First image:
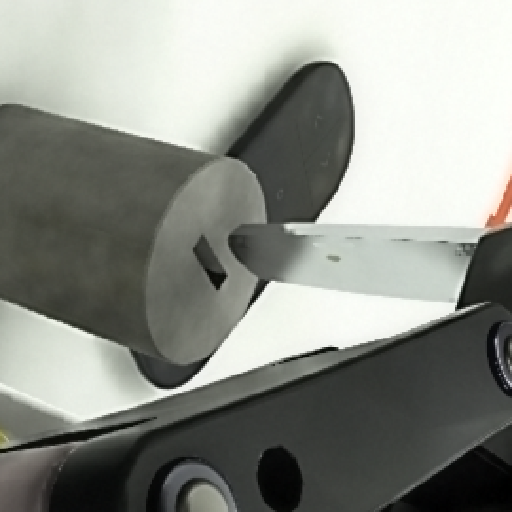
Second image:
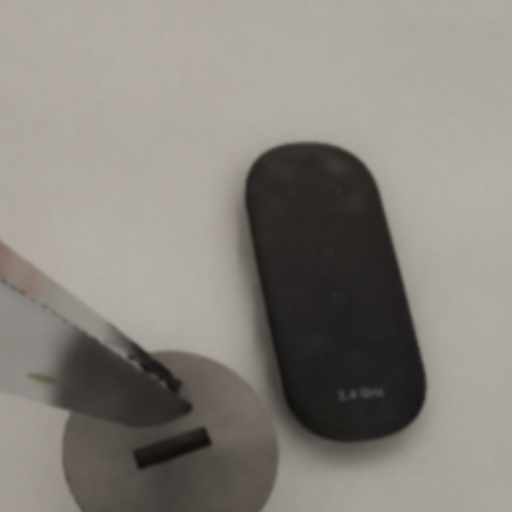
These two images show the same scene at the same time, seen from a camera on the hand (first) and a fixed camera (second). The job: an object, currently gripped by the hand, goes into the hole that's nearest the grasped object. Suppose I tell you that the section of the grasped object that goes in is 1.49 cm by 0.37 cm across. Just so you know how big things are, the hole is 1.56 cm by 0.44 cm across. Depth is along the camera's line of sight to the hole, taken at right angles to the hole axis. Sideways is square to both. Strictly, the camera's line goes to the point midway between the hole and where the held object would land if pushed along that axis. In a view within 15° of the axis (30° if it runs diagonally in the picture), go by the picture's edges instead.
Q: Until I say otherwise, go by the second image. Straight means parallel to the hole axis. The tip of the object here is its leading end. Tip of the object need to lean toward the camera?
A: Yes
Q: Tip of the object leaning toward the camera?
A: No
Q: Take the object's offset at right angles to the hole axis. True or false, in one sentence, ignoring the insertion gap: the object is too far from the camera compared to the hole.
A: True, it is too far from the camera.
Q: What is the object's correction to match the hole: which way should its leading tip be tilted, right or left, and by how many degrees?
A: Left, 23 degrees
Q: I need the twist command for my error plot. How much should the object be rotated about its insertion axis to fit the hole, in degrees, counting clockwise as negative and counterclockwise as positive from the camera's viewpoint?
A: 9°
